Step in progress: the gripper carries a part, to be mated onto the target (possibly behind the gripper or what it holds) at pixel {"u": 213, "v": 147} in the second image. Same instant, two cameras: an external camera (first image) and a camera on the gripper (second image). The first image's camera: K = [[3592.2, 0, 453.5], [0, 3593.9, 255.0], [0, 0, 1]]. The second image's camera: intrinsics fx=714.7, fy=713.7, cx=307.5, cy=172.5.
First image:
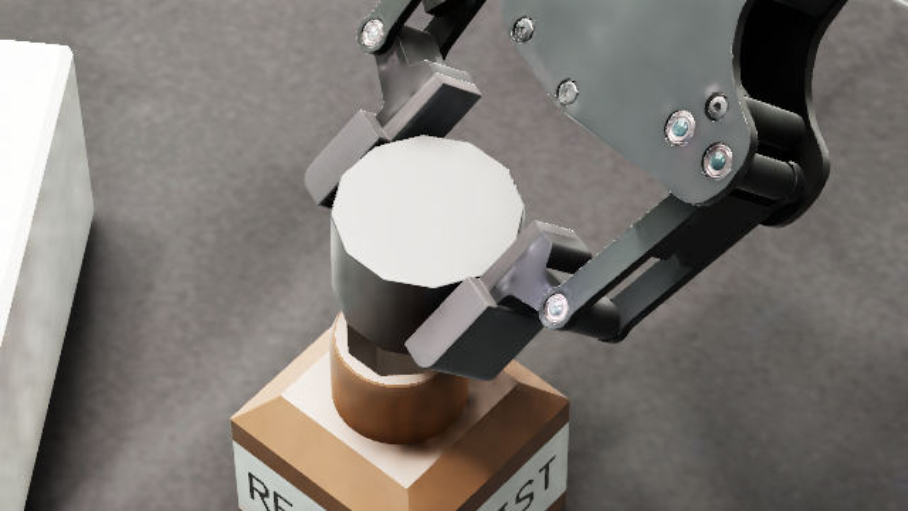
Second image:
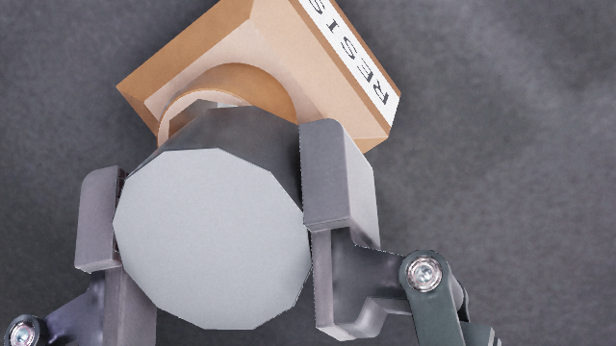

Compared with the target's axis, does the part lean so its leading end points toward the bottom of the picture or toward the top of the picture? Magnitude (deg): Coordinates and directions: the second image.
1 degree up

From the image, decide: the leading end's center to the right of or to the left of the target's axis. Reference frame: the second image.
Right

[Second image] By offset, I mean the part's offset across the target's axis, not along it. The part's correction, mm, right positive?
-7.5 mm

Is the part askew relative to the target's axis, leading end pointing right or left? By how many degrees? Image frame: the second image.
0 degrees

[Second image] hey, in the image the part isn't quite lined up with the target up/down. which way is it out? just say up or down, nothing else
down

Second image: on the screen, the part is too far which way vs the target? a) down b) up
a

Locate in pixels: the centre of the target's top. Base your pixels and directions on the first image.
(398, 333)

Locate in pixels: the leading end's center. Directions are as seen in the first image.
(426, 282)

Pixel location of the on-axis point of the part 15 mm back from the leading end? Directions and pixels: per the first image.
(427, 233)

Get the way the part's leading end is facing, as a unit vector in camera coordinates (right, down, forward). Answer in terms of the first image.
[-0.02, 0.60, 0.80]

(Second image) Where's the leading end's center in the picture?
(246, 190)

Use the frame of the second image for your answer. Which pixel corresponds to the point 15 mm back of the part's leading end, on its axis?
(222, 225)

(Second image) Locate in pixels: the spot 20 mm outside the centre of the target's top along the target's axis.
(177, 187)

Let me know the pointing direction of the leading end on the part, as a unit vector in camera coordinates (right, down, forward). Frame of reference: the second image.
[0.20, -0.39, 0.90]

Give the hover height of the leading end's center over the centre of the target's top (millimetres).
3.9

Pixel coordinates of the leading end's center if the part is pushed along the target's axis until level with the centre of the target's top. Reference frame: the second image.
(251, 182)

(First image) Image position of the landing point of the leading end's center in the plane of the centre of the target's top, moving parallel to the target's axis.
(426, 295)
